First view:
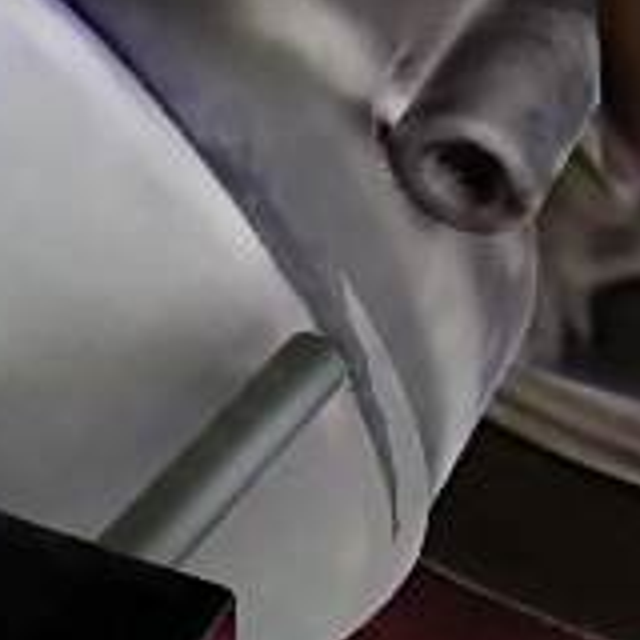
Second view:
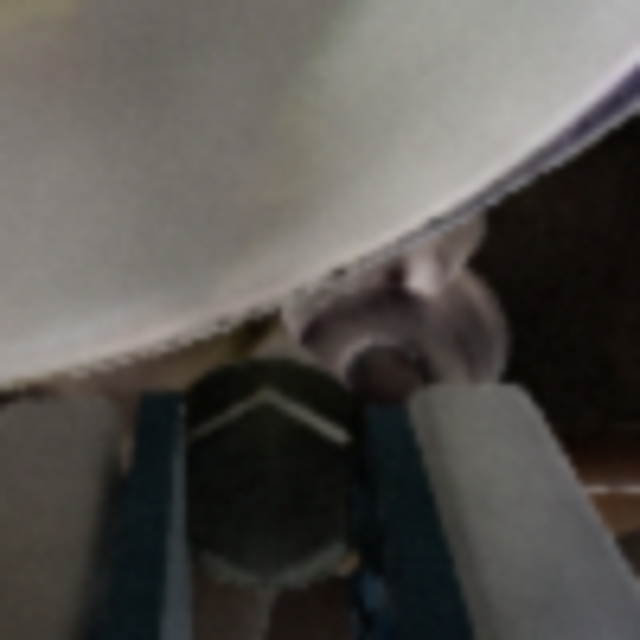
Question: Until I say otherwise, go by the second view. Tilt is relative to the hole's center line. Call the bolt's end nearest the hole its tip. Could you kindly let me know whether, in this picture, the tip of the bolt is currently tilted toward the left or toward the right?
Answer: The tip is tilted toward the left.
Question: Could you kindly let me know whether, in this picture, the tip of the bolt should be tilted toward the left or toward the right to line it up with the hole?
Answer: The tip should be tilted toward the right.
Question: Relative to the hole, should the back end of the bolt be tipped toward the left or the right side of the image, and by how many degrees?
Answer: Toward the left side, 10 degrees
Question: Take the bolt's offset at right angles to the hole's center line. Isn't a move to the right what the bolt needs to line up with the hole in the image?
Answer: Yes
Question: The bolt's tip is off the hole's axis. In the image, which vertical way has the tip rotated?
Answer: Down
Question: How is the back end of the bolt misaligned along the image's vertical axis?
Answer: Tilted up
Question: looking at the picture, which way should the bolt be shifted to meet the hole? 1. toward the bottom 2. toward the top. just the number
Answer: 1
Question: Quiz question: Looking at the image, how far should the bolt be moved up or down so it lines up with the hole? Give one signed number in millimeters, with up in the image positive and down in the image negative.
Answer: -3.2 mm
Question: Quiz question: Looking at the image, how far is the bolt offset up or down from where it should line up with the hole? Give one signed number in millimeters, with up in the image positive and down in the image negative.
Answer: +3.2 mm
